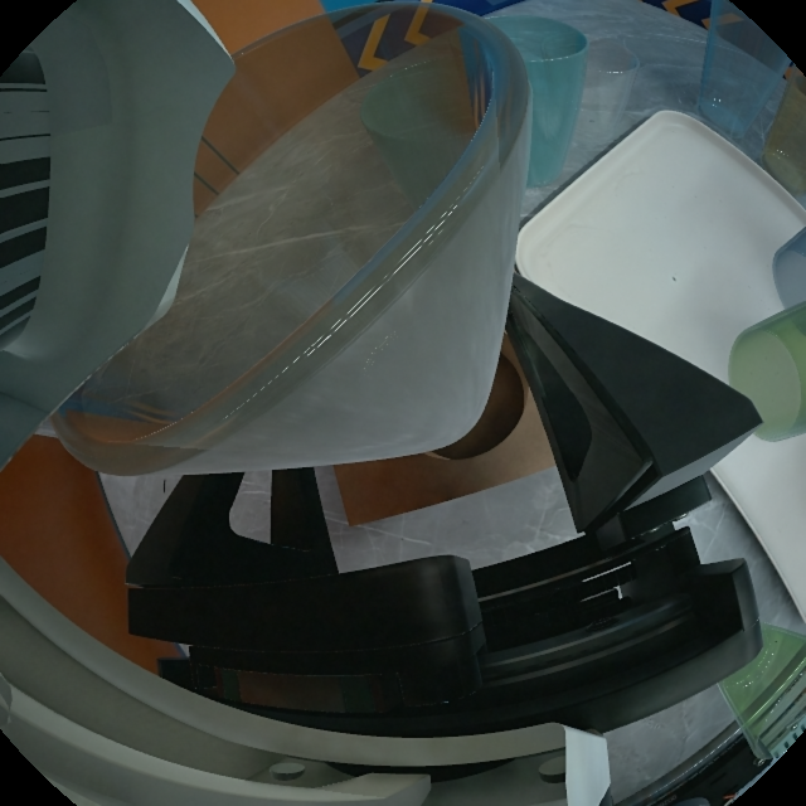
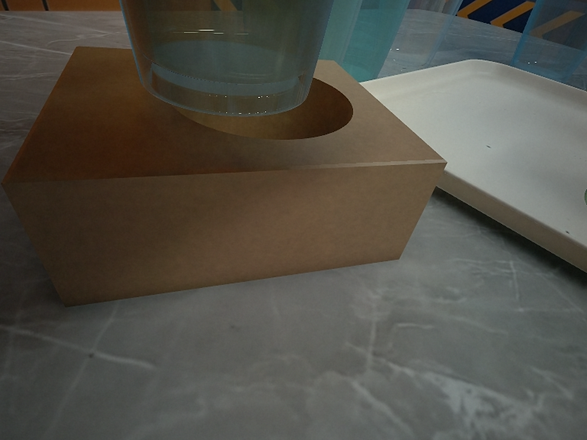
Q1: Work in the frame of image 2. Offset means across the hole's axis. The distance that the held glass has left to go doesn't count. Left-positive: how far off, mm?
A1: 13.2 mm
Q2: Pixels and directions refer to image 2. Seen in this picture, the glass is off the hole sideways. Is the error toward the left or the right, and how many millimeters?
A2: Toward the left, 13.2 mm
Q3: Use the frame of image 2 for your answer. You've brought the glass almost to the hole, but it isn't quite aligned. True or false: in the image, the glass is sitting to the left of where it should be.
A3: True
